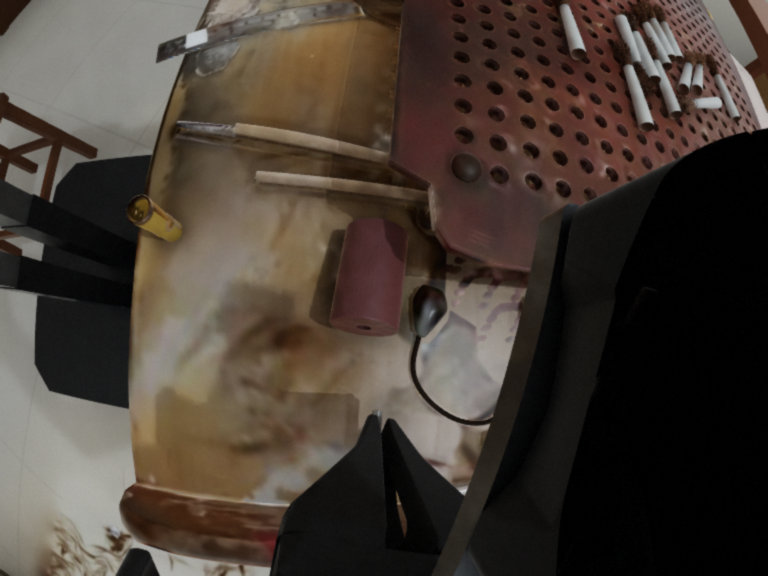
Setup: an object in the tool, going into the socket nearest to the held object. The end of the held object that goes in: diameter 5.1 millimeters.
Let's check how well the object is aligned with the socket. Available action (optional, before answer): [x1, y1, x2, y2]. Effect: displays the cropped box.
[290, 300, 440, 450]
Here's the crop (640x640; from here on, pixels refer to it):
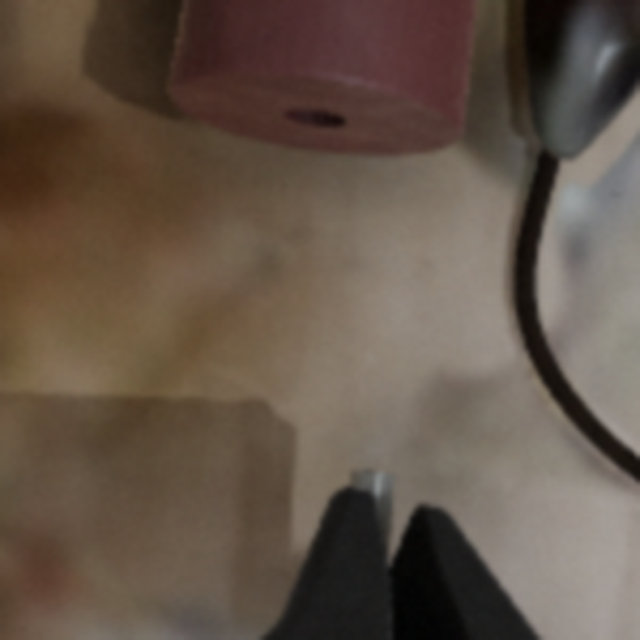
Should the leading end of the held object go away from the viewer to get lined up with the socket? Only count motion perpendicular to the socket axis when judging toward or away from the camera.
No
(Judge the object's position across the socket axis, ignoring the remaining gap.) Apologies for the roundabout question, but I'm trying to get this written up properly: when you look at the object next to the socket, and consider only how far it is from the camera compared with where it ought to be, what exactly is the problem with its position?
It's too far from the camera
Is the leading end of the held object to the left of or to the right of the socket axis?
Right
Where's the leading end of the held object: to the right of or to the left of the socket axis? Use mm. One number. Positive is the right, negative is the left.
+9.7
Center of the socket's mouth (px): (314, 118)
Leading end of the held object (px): (372, 471)
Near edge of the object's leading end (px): (373, 472)
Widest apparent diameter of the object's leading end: 45 px
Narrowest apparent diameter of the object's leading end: 1 px
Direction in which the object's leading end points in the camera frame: [0.09, -0.95, 0.31]
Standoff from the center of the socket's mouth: 31.9 mm
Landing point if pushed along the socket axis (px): (412, 149)
